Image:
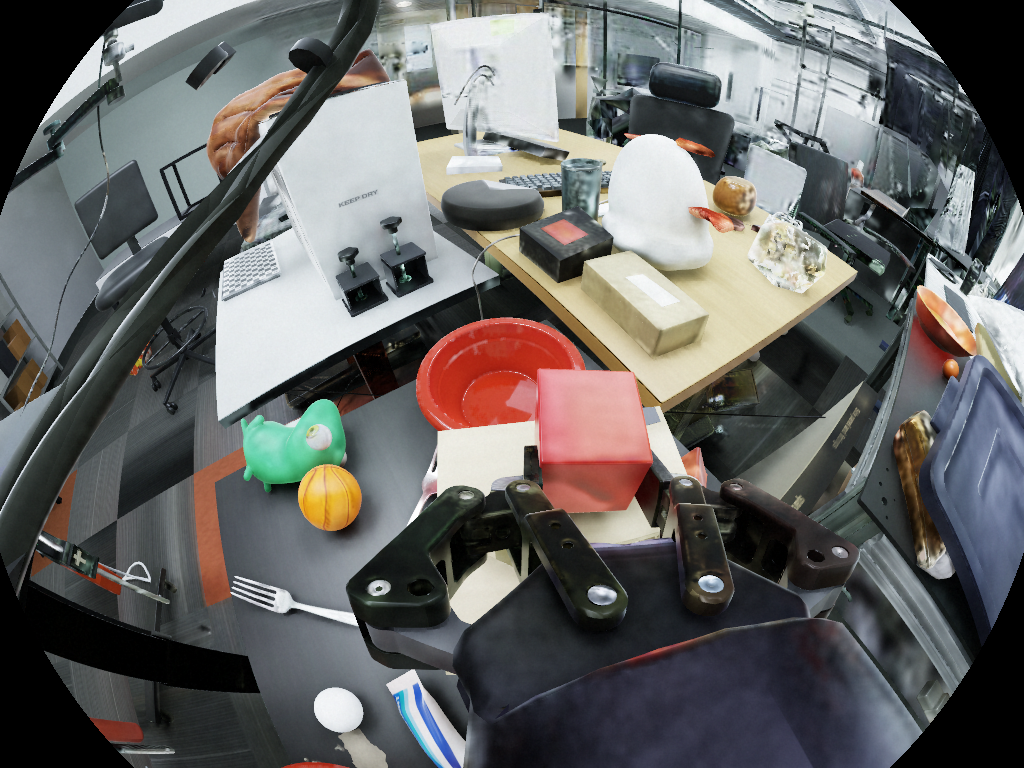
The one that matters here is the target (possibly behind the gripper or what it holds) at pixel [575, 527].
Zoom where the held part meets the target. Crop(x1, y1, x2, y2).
crop(300, 238, 830, 768)
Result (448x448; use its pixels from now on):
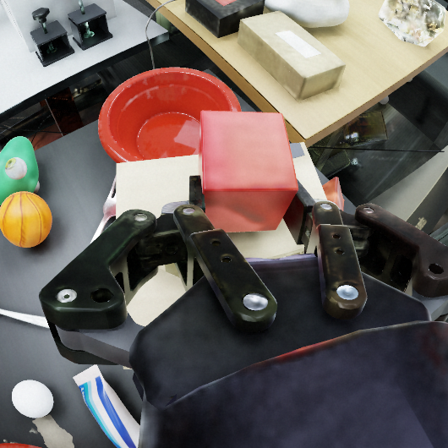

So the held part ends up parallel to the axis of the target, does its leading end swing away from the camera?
No

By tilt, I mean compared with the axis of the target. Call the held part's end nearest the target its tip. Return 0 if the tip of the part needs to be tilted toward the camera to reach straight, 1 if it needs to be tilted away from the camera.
0

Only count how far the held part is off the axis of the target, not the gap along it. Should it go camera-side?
Yes.

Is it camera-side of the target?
No.

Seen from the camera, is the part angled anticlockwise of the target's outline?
No

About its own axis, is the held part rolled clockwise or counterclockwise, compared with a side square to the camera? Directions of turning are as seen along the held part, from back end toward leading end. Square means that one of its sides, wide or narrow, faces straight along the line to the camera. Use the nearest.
Counterclockwise
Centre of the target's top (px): [232, 244]
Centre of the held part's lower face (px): [235, 196]
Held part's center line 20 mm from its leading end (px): [239, 180]
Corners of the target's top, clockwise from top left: [115, 162], [304, 140], [366, 323], [121, 371]
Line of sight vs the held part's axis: 26.0 deg
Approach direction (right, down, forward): [0.04, 0.66, 0.75]
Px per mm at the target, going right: 1.6
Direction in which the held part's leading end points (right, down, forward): [0.05, 0.62, 0.78]
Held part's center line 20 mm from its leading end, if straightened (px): [239, 179]
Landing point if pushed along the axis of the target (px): [233, 206]
